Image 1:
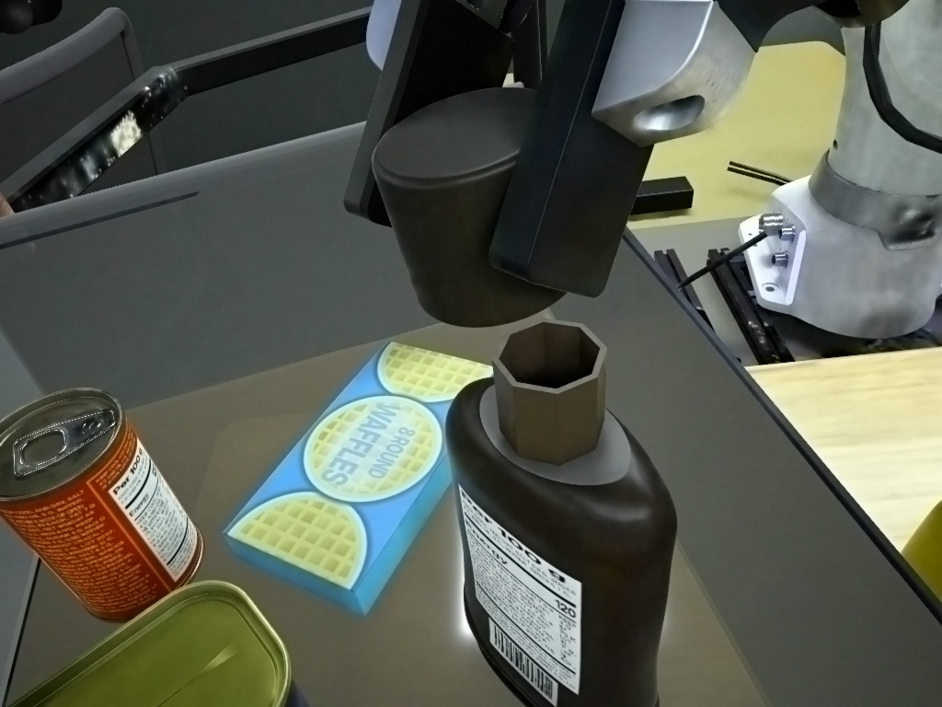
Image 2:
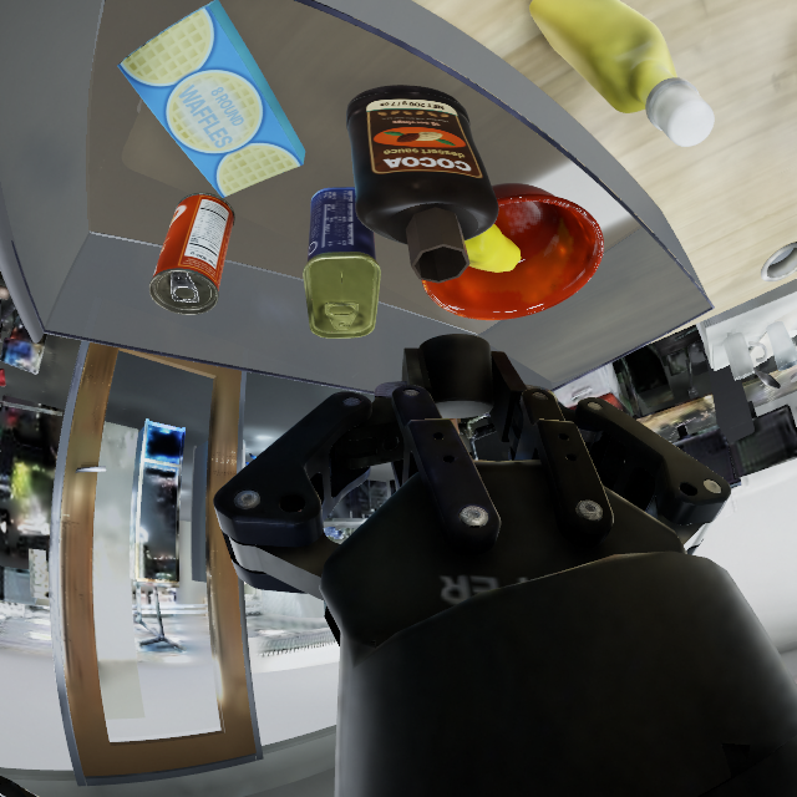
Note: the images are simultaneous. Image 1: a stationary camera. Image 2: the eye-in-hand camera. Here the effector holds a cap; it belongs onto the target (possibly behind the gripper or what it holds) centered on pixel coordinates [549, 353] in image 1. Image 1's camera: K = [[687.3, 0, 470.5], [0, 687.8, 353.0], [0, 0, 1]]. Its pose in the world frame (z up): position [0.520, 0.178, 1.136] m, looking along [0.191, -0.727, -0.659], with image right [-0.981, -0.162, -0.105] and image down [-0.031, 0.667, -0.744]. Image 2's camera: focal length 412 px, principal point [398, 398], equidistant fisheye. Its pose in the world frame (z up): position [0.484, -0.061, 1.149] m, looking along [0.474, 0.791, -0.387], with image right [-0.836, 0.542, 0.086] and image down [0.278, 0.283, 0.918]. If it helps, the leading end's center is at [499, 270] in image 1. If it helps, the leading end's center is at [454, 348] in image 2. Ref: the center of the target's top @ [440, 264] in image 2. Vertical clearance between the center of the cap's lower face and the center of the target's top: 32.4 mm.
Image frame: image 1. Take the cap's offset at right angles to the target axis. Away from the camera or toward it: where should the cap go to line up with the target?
Away from it
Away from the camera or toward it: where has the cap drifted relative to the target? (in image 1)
Toward it
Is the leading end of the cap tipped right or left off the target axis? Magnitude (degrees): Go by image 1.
Right, 8°
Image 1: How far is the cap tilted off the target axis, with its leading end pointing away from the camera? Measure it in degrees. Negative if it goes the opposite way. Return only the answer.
1
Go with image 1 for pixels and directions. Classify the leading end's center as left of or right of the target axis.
Left
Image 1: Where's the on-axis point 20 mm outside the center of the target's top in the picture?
[546, 279]
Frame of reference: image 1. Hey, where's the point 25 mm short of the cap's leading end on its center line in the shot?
[463, 139]
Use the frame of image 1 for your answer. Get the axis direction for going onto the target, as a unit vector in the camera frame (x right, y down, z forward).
[0.10, 0.74, 0.66]
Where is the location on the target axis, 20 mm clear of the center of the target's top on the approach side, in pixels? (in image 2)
[448, 302]
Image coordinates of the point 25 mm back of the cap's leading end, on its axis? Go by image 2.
[456, 407]
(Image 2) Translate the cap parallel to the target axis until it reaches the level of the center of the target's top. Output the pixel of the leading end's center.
[443, 287]
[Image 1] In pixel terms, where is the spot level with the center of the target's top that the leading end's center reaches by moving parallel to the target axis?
[511, 400]
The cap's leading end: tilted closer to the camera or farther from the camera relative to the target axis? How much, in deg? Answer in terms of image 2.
Closer, 5°
